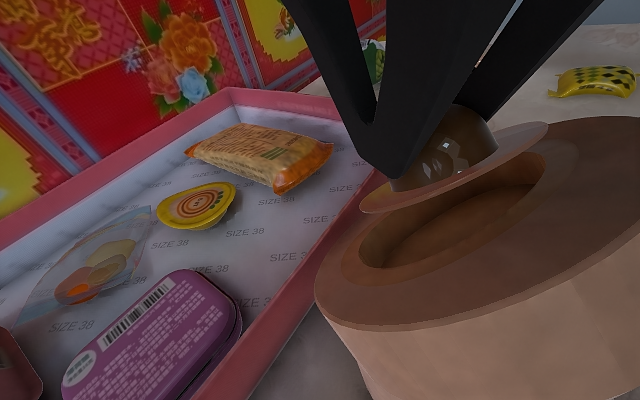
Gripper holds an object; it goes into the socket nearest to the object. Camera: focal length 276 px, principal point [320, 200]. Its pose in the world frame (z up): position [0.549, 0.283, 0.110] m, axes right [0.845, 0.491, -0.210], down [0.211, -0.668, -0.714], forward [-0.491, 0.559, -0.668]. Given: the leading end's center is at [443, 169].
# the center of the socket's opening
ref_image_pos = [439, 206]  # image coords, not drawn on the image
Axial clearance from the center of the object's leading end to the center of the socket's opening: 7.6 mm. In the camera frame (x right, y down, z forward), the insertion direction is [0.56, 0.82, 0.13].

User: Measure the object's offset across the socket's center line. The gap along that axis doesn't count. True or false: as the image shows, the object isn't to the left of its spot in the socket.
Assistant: True
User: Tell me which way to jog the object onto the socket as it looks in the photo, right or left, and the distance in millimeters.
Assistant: Left, 5.7 millimeters
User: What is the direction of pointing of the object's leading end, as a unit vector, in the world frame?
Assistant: [0.52, -0.30, -0.80]
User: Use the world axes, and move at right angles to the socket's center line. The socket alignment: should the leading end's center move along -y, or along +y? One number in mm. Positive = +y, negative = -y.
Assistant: -5.5
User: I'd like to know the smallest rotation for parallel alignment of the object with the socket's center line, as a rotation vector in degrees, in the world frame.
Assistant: [4, -3, 4]
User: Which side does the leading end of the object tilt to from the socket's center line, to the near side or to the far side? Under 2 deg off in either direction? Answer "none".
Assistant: Near side
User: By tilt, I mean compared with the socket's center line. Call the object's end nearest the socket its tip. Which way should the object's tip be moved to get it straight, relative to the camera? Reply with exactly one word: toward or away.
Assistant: away
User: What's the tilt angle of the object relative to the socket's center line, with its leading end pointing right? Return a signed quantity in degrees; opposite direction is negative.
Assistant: -6
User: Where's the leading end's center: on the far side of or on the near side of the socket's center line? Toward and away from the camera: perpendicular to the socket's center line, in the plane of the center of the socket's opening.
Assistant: Far side
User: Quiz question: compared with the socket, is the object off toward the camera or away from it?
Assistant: Away from it
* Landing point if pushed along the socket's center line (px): [457, 192]
